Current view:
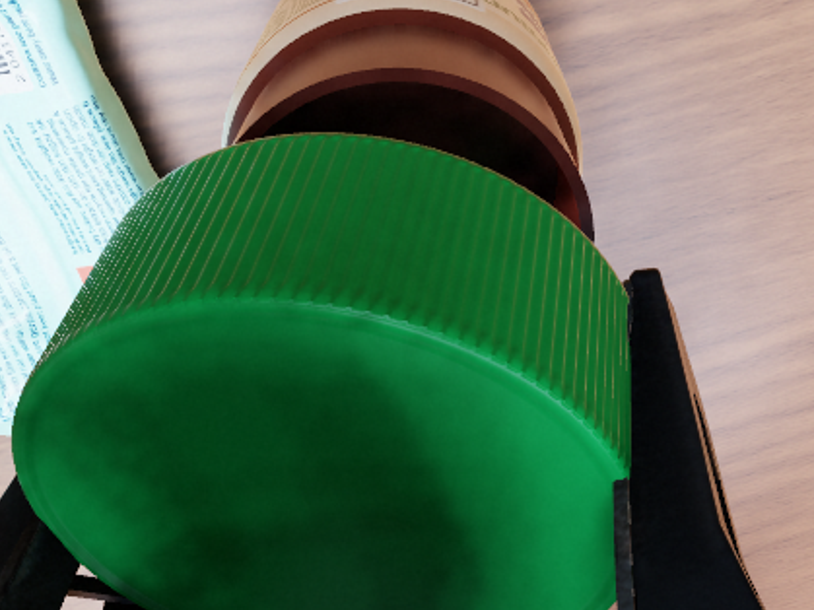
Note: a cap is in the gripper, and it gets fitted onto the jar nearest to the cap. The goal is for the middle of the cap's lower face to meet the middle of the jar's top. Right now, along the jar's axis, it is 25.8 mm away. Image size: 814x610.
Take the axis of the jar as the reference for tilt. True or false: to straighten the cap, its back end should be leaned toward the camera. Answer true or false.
true

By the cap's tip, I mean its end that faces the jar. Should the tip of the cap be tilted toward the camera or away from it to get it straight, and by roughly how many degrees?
Away from the camera, 12°

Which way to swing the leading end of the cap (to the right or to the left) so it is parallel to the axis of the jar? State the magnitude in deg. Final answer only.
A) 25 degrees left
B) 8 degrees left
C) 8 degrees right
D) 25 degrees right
B

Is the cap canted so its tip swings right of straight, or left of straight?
Right

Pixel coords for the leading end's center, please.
[371, 355]

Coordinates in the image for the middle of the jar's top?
[402, 253]

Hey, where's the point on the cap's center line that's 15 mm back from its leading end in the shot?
[345, 453]

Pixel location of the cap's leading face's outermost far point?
[371, 509]

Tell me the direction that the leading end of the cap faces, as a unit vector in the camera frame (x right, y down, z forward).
[0.09, -0.62, 0.78]

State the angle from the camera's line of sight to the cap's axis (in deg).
49

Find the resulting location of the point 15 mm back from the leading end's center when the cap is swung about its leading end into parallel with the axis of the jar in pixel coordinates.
[364, 435]

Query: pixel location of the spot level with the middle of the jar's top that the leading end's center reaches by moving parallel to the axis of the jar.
[378, 253]
